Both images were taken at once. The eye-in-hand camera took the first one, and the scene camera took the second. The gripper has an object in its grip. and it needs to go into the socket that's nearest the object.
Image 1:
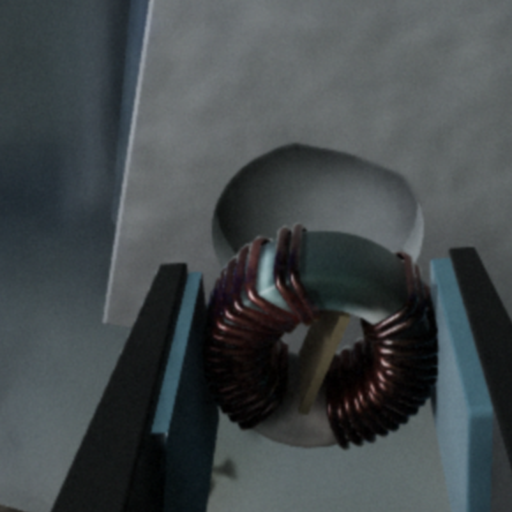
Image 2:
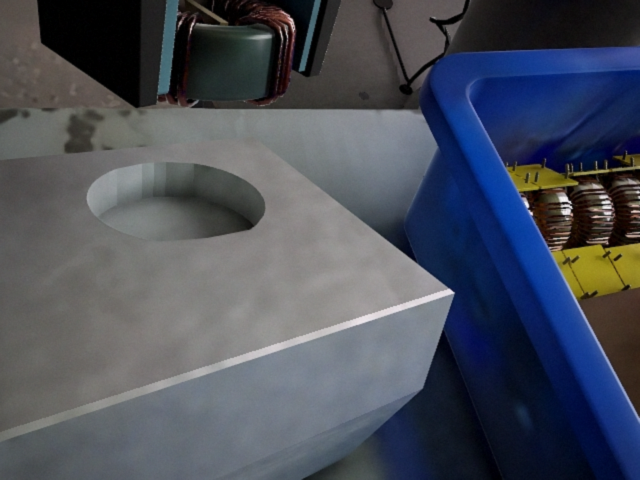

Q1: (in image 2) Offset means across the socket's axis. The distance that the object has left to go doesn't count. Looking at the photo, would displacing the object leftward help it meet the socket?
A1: Yes
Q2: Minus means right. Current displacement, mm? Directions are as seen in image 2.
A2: -3 mm
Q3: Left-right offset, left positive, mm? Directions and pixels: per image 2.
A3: -3 mm
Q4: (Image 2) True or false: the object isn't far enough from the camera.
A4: True
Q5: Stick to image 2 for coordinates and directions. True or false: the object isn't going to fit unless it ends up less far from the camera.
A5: False
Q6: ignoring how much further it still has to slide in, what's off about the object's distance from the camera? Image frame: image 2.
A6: it's too close
